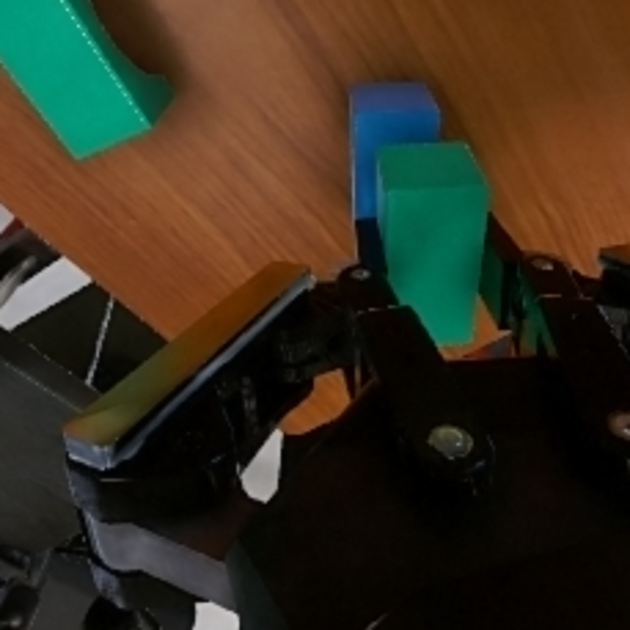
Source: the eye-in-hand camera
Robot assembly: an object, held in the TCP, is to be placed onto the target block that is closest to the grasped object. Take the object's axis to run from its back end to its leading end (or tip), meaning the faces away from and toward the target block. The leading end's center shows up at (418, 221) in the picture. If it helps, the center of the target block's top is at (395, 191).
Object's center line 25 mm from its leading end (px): (430, 267)
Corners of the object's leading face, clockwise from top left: (375, 144), (466, 140), (453, 285), (376, 289)
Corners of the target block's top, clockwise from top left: (351, 112), (441, 108), (432, 258), (355, 262)
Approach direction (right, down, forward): [-0.06, -0.50, 0.87]
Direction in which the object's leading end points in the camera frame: [-0.05, -0.51, 0.86]
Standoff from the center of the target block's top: 9.7 mm
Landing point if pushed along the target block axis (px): (413, 206)
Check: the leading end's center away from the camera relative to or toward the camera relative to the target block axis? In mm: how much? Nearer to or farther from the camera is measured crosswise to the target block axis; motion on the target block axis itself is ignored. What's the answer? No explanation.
Away, 7.9 mm
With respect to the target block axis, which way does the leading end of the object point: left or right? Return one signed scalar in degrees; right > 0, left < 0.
1
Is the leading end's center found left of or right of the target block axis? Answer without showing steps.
Right
